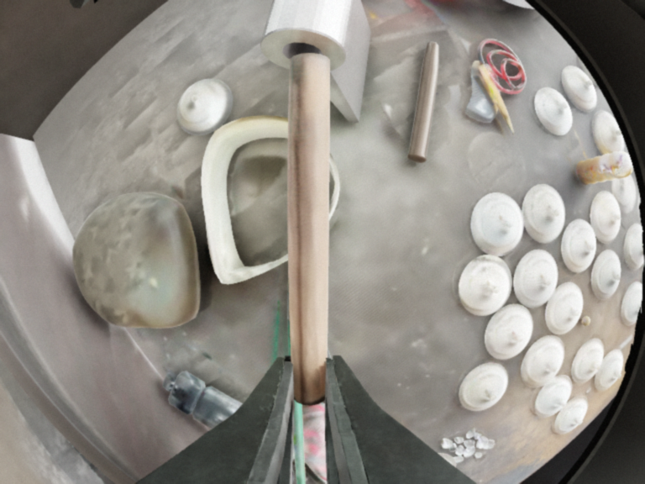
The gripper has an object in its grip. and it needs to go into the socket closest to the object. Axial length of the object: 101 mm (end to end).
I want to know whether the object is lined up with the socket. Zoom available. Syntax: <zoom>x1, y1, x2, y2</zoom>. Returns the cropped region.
<zoom>180, 10, 380, 210</zoom>
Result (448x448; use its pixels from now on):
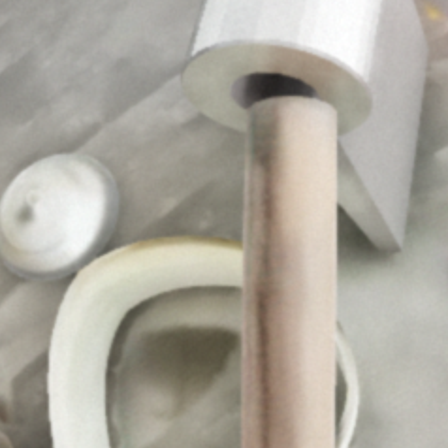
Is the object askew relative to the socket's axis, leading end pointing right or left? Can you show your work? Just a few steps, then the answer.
Leading end at (291, 113)
30 mm back along its center line: (288, 350)
If it were straight, that would be at (248, 343)
The difference has a component of 41.2 px right
At about 8.65 px/mm, that's 41.2 / 8.65 = 4.8 mm
Its tail end leans asin(4.8 / 30) = 9° that way, so its leading end points left
=> left
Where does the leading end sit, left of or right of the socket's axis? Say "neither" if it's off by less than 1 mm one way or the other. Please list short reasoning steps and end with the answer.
Leading end at (291, 113), socket at (275, 97)
Gap along the axis ≈ 4.0 mm
Pushed straight in, it lands at (296, 88)
Its miss has a component of 19.0 px right
Scale that way ≈ 7.92 px/mm
Offset = 19.0 / 7.92 = 2.4 mm
=> right
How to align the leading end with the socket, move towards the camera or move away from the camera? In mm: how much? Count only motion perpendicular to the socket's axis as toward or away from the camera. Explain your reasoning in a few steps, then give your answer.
Leading end at (291, 113), socket at (275, 97)
Gap along the axis ≈ 4.0 mm
Pushed straight in, it lands at (296, 88)
Its miss has a component of 12.6 px towards the camera
Scale that way ≈ 3.86 px/mm
Offset = 12.6 / 3.86 = 3.3 mm
=> away, 3.3 mm
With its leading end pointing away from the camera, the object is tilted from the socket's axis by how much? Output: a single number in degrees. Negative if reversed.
-6
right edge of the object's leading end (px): (336, 116)
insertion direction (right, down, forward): [0.15, -0.99, -0.05]
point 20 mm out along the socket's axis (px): (247, 235)
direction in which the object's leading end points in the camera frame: [0.01, -0.98, -0.17]
